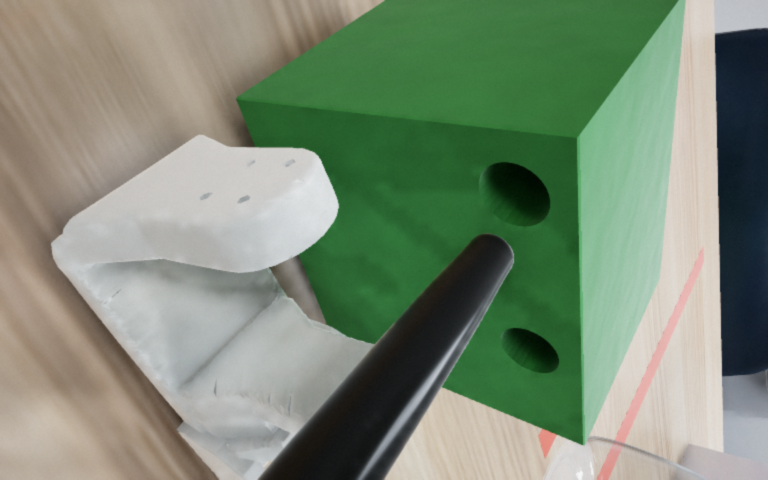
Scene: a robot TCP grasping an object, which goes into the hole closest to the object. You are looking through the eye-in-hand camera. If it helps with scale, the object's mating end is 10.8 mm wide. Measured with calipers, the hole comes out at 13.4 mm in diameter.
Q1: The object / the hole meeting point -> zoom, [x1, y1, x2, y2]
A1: [360, 130, 660, 430]
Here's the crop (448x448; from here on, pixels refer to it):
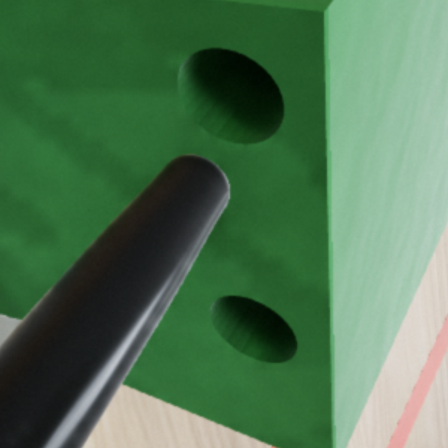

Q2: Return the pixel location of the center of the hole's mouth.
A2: (228,97)

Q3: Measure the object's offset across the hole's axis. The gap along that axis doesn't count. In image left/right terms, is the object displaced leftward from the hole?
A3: No

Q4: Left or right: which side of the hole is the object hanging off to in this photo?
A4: right

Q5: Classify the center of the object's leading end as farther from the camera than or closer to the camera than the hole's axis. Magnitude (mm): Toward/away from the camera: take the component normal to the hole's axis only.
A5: closer, 4 mm

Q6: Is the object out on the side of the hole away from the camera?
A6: No

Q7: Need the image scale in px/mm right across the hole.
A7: 8.7

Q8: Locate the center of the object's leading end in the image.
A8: (205,172)

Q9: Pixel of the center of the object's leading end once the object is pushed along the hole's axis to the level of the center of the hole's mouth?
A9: (265,91)

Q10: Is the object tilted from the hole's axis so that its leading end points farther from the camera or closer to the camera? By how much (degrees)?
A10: closer, 0.6 degrees

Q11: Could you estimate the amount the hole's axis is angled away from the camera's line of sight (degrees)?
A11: 43.7 degrees

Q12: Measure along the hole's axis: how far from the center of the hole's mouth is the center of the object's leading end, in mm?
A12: 15 mm

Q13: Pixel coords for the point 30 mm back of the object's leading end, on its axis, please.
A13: (40,394)

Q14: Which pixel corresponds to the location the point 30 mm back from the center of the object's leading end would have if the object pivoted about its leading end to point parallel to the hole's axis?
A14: (41,394)

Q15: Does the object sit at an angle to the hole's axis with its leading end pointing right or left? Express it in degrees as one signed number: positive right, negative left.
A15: 0.2

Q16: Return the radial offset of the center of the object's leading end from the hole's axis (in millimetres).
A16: 5 mm
